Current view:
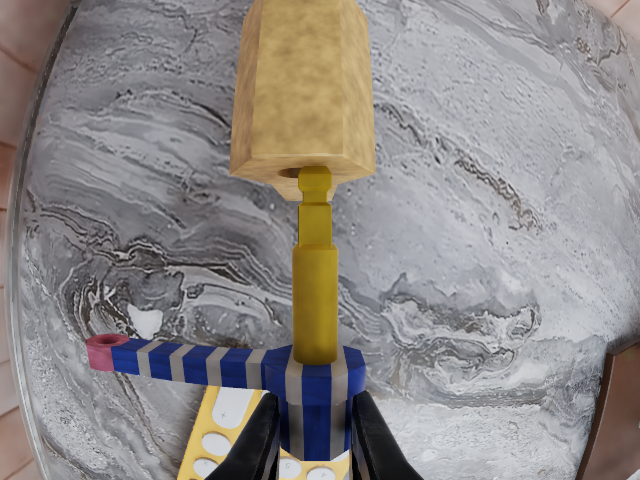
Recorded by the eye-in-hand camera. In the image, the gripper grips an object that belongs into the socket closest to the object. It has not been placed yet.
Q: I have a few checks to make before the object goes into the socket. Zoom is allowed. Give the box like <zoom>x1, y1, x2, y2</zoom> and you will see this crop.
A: <zoom>170, 90, 390, 310</zoom>
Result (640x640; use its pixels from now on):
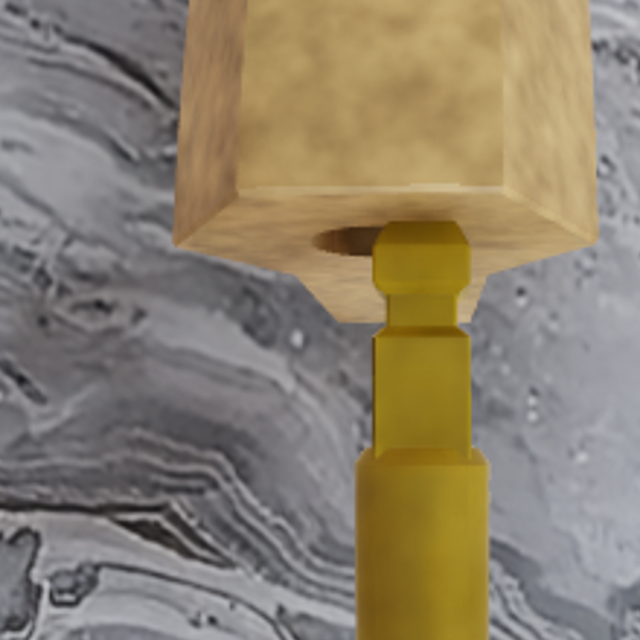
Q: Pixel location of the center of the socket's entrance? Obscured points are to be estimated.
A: (382, 242)
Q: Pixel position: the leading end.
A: (422, 227)
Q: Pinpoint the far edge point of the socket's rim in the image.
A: (383, 257)
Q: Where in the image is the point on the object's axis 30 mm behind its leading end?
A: (422, 561)
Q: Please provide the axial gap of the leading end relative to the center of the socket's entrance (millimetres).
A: 0.9 mm
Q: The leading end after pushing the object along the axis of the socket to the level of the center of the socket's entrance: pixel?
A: (422, 218)
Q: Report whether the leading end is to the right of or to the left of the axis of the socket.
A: Right
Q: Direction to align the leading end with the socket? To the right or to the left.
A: Left
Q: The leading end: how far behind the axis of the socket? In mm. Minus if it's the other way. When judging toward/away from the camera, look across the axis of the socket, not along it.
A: -10.3
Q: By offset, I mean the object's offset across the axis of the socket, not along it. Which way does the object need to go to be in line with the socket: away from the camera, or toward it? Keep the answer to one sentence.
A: It needs to go away from the camera.
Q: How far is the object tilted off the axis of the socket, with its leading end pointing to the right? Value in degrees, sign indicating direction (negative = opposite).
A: 0
